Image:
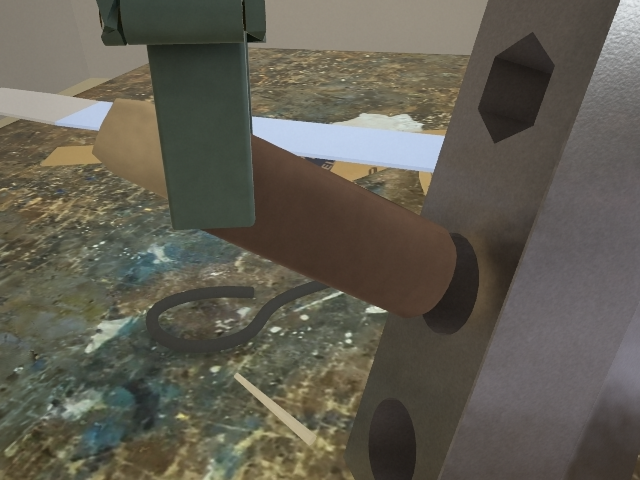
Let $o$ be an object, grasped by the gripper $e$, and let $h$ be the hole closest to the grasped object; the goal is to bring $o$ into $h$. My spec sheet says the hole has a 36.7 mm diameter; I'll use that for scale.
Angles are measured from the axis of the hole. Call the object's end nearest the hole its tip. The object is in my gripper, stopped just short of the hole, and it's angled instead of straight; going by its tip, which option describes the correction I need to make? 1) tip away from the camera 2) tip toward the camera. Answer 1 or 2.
1
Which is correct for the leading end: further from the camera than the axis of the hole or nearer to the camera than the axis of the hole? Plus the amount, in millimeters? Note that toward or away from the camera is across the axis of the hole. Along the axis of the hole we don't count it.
0.4 mm further
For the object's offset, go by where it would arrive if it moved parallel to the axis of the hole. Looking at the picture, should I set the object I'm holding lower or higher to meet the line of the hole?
lower
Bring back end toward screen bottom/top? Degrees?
Toward screen bottom, 15.2°
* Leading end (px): [429, 275]
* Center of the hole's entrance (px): [446, 283]
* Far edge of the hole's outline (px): [419, 279]
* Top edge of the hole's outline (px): [452, 232]
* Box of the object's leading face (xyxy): [403, 234, 458, 318]
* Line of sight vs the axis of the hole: 55.7 deg
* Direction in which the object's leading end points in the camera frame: [0.87, 0.39, 0.30]
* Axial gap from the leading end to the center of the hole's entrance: 7.1 mm
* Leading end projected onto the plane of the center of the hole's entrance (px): [446, 278]
